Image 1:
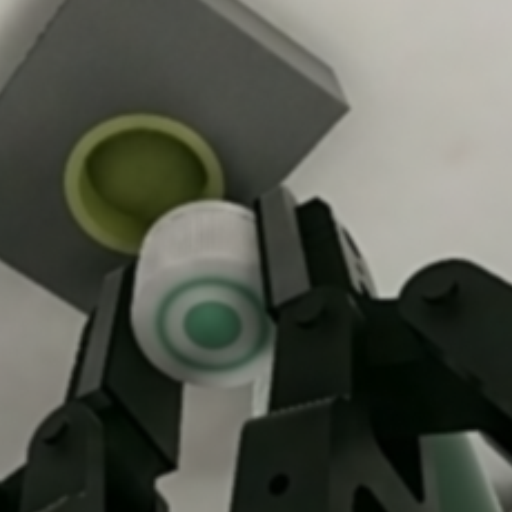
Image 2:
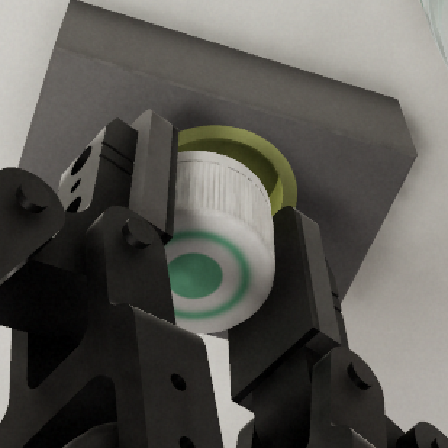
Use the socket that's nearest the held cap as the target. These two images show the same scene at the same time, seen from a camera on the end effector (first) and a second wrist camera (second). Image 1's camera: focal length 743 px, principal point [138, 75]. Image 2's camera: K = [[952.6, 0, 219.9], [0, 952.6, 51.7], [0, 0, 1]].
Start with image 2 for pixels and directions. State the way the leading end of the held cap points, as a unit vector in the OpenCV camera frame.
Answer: [0.00, -0.45, 0.89]
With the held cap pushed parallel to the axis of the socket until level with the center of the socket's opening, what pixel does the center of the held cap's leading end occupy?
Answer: [198, 138]
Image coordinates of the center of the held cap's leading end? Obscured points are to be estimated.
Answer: [196, 212]
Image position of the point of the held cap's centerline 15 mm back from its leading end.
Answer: [194, 260]
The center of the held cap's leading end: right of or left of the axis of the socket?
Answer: Left
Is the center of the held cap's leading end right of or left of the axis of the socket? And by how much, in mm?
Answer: Left, 4 mm
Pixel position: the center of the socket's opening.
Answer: [214, 196]
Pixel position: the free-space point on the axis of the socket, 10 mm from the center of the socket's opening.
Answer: [214, 221]
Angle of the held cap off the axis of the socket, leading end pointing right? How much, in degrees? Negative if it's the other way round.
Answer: 1
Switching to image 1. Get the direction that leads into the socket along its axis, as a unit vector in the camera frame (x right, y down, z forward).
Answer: [0.08, -0.35, 0.93]
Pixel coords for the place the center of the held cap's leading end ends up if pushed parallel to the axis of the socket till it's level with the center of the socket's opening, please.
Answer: [210, 194]
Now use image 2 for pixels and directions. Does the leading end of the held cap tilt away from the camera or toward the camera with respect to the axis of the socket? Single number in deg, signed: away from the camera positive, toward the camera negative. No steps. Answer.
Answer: -1
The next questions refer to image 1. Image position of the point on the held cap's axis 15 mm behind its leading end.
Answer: [212, 309]
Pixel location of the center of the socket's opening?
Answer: [143, 187]
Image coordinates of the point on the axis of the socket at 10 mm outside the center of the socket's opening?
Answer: [140, 209]
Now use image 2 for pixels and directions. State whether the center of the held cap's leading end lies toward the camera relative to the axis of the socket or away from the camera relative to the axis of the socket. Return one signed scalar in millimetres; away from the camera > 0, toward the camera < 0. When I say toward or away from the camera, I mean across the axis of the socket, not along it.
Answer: -16
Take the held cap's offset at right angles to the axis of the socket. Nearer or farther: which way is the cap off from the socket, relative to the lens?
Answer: Nearer
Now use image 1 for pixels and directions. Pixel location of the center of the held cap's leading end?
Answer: [212, 263]
